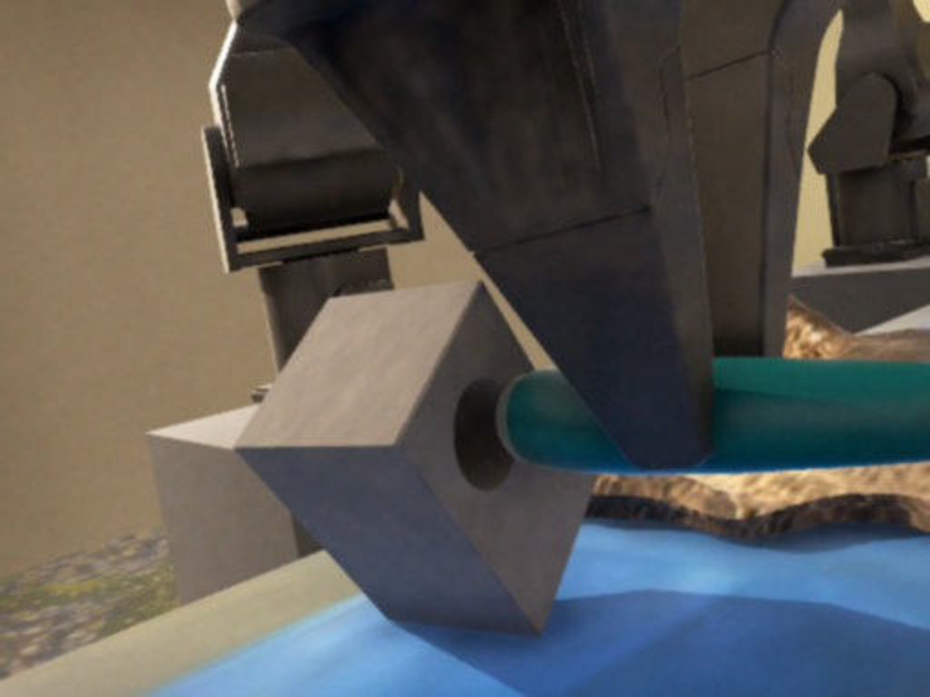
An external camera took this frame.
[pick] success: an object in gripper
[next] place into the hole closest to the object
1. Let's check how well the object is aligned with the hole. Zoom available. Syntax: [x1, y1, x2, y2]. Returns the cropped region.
[410, 120, 910, 620]
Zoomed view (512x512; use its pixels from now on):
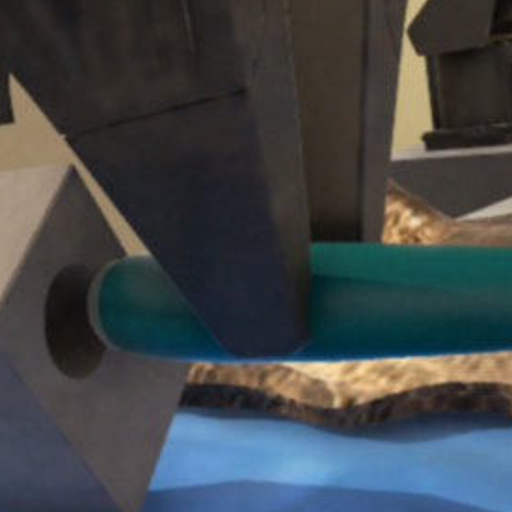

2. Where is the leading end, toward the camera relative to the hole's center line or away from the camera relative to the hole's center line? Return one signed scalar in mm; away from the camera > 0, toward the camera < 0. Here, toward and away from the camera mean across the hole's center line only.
4.4

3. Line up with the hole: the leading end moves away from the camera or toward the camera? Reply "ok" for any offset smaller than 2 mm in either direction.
toward

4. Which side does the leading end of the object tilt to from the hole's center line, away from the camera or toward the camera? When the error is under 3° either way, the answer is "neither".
away

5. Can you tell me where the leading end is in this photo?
[109, 305]

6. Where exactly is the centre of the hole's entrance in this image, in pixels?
[77, 321]

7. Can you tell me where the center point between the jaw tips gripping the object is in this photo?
[302, 335]

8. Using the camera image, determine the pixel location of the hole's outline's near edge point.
[43, 322]

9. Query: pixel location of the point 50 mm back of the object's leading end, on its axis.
[434, 300]

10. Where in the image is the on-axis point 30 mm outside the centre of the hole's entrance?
[264, 317]

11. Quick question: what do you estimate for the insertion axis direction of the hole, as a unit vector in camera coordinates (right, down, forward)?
[-0.82, 0.07, 0.57]

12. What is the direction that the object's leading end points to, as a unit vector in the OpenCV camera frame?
[-0.74, 0.06, 0.67]

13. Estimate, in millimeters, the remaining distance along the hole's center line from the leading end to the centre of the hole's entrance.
2.9 mm

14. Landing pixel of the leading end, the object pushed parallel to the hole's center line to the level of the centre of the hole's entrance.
[93, 305]

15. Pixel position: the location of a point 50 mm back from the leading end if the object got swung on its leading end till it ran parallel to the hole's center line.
[451, 295]
